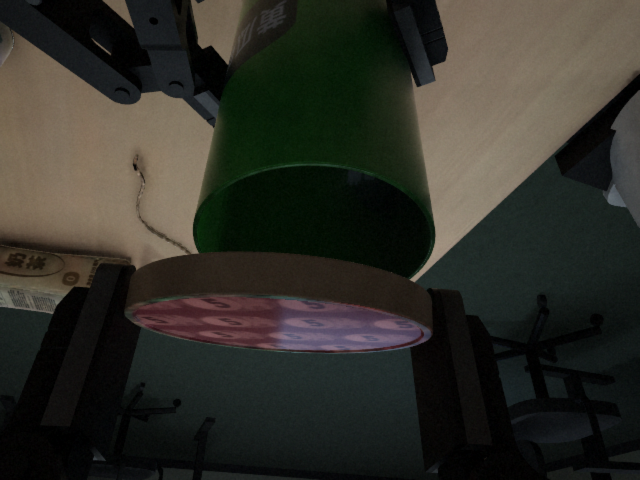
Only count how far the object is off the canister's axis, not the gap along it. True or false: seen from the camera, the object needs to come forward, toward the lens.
False
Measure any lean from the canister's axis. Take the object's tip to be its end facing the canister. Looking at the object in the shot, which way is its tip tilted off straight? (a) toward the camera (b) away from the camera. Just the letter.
a
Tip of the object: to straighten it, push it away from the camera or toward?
Away
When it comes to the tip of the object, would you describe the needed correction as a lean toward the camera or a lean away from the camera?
Away
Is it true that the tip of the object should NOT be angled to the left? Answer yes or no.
no
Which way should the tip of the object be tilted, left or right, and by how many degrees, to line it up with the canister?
Left, 2 degrees
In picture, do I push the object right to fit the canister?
Yes
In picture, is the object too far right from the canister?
No
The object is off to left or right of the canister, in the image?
Left
